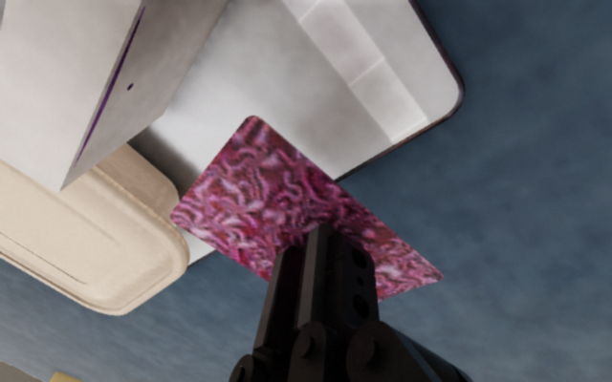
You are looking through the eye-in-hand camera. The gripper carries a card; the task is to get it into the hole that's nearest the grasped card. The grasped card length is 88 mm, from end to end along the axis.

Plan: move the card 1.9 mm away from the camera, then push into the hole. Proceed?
Yes. It's already straight, so go ahead.
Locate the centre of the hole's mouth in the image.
[105, 99]
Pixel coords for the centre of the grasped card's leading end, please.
[204, 170]
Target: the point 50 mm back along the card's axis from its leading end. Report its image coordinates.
[317, 251]
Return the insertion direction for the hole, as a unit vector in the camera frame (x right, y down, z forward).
[-0.76, -0.59, -0.28]
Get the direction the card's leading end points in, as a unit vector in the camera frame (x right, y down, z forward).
[-0.76, -0.59, -0.29]
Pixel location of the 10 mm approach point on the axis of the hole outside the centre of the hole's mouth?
[135, 120]
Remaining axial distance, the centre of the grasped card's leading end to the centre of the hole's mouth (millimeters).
35.6 mm
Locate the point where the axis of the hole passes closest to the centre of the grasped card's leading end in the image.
[204, 170]
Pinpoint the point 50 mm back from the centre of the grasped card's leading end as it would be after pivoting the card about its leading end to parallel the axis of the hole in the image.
[317, 252]
